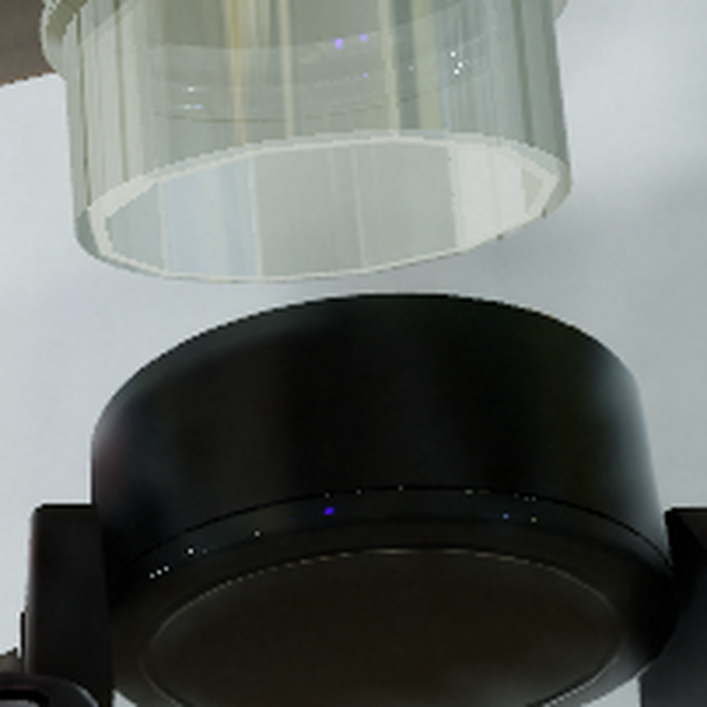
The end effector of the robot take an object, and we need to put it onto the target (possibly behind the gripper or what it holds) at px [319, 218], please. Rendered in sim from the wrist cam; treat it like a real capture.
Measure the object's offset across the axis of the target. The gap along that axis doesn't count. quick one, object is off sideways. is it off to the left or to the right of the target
to the right

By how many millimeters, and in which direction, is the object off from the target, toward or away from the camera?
2.1 mm toward the camera

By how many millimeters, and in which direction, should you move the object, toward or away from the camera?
2.1 mm away from the camera

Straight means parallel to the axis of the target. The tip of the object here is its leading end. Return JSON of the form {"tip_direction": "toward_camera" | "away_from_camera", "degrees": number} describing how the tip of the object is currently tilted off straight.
{"tip_direction": "away_from_camera", "degrees": 21}

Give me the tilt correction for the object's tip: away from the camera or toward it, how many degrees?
Toward the camera, 21°
